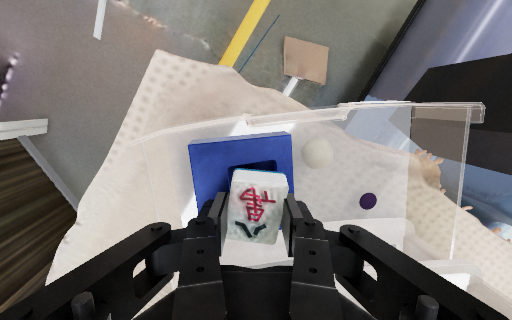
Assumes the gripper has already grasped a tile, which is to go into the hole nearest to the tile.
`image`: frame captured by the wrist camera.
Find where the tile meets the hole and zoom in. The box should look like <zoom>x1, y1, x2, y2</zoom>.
<zoom>180, 140, 300, 260</zoom>
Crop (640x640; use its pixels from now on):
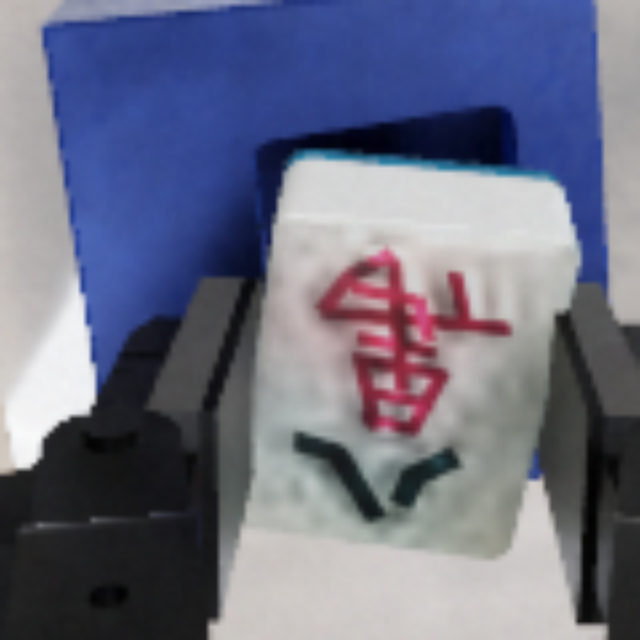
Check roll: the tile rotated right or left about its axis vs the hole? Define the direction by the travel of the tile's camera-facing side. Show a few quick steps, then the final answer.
Across its leading end, its midline runs from x=268, y=290 to x=530, y=326
Matched to the hole, that would run from x=268, y=317 to x=533, y=299
So it's rolled about 13° right
=> right
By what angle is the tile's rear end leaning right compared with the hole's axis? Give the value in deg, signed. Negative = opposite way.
-8
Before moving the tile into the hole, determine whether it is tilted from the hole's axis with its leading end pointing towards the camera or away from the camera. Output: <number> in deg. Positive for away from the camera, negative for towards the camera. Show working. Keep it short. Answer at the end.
If it were straight, the tile would be seen about 23° from end-on
It's seen about 31° from end-on
Its rear end leans 31 - 23 = 8° away from the camera, so its leading end points towards the camera
=> -8
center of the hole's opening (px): x=397, y=281
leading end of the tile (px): x=400, y=308
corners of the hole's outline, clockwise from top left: x=248, y=132, x=514, y=104, x=535, y=419, x=285, y=451
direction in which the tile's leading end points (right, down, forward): [0.00, -0.37, 0.93]
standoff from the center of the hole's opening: 9.0 mm
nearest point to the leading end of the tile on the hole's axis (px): x=404, y=306
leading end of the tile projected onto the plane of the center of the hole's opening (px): x=393, y=283
